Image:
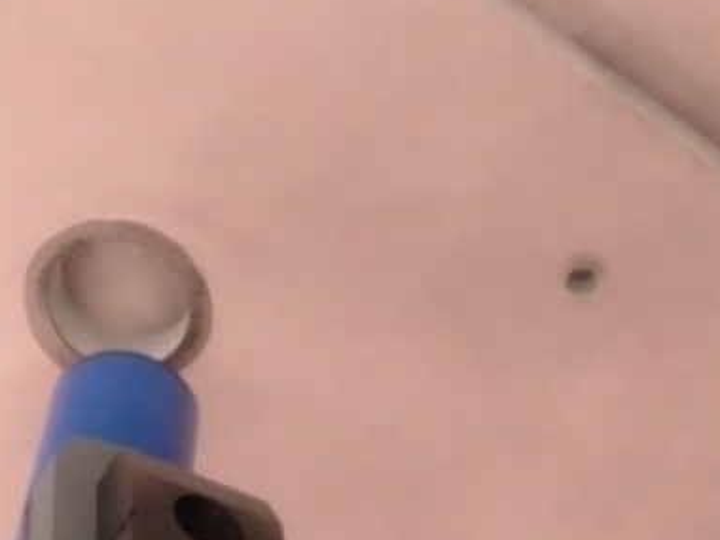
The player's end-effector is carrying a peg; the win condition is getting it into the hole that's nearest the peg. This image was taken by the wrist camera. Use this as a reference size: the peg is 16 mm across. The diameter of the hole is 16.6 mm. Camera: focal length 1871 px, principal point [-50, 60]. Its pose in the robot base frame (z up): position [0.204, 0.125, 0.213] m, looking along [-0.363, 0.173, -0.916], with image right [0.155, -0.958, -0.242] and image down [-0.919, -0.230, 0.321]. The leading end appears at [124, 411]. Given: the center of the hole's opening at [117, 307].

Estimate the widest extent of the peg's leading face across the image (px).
152 px
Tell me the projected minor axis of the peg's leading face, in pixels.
123 px
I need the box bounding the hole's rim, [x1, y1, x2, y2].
[47, 241, 188, 370]
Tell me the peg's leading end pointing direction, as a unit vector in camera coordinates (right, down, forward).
[0.19, -0.42, 0.89]
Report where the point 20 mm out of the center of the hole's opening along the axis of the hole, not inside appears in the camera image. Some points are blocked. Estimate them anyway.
[88, 388]
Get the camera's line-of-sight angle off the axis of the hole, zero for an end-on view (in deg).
28°
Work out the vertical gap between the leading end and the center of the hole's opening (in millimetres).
23.7 mm
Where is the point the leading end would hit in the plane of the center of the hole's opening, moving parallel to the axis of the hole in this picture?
[156, 312]
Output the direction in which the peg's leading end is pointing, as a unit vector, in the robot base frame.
[0.09, 0.07, -0.99]
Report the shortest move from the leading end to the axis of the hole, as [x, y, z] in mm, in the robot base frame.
[-0.6, 4.5, 0.0]
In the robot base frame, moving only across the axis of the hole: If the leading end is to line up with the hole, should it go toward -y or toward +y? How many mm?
+y, 4.5 mm
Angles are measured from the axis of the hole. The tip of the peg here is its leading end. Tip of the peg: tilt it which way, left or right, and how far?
4° to the right
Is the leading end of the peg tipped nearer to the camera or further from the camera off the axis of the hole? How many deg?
Nearer, 5°
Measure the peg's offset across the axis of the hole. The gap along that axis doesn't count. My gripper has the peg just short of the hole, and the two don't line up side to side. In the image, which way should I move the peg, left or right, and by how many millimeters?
Left, 4.4 mm
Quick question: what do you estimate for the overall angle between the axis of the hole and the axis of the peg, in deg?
6°
